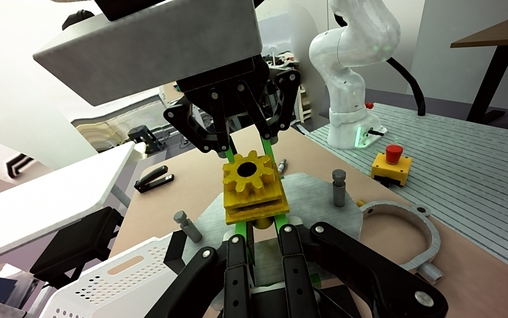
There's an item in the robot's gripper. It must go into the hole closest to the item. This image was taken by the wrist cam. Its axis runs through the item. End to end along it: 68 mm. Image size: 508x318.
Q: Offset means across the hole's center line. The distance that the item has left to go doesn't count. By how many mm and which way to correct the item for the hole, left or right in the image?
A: 1.8 mm right
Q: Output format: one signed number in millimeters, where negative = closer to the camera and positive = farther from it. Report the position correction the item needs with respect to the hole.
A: 2.7
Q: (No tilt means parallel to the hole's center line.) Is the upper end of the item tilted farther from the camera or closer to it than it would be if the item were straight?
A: closer
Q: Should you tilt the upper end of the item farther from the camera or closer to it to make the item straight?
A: farther
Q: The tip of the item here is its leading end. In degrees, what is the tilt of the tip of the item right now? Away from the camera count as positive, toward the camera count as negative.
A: +12°
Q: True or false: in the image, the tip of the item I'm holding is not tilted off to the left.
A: False
